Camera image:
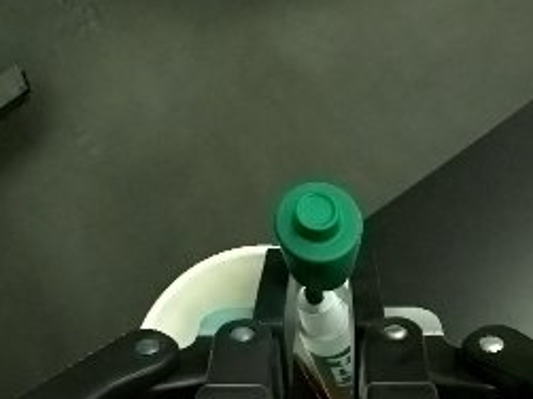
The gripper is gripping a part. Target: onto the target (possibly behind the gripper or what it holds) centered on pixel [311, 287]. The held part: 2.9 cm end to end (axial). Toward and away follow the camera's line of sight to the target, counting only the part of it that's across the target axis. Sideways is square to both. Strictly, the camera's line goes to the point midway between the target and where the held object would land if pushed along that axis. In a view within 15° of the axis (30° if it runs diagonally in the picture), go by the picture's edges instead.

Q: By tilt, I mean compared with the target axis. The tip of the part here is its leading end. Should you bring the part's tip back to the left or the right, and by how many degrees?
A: The right, 9°
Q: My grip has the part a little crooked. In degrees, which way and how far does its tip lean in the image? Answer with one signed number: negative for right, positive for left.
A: 9°
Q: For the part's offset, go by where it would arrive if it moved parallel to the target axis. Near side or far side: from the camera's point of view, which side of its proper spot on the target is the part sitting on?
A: Near side
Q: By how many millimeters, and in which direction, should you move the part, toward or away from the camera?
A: 6.5 mm away from the camera
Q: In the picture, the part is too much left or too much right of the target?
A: Too much right
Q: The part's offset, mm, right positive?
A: 5.6 mm
